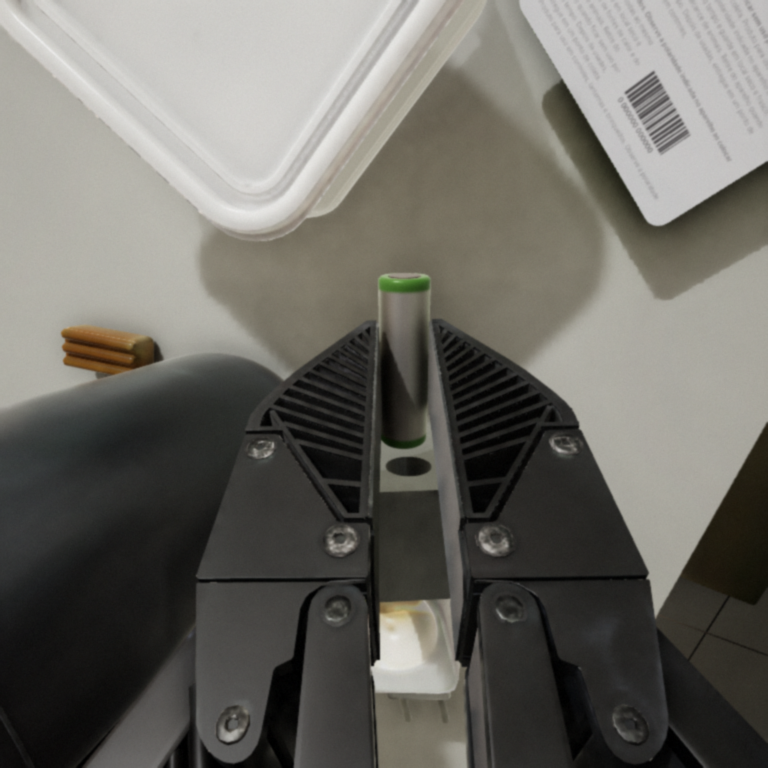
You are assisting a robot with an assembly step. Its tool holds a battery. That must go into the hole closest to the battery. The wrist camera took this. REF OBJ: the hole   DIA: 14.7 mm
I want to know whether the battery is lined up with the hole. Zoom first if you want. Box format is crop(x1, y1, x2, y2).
crop(250, 270, 570, 590)
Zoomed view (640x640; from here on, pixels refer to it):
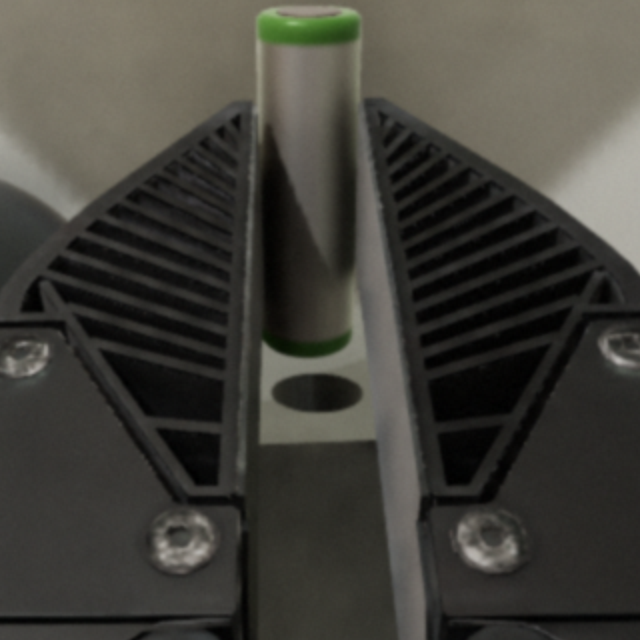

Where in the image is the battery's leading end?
(306,344)

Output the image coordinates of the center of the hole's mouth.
(317,392)

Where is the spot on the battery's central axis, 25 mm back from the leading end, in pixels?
(307,190)

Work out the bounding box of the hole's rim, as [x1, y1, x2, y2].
[271, 373, 363, 412]

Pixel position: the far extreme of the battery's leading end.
(307,324)

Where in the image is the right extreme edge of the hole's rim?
(363,392)

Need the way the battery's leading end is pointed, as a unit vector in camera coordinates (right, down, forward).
[0.01, 0.93, 0.37]

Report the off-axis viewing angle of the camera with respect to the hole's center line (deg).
65.1

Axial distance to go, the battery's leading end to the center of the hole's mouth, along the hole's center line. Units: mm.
10.1 mm

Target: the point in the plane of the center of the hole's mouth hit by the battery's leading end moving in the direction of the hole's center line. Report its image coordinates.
(306,405)

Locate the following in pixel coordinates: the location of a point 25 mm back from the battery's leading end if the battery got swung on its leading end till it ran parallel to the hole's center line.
(307,184)

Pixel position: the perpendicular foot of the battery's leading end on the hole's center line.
(317,333)

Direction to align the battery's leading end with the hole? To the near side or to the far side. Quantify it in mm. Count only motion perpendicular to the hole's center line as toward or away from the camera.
4.7 mm to the far side

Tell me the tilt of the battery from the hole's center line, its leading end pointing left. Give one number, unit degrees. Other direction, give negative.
+0.3

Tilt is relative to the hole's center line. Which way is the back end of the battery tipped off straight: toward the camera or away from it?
The back end is tipped toward the camera.

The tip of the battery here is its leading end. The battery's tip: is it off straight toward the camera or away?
Away, by 6.7°.
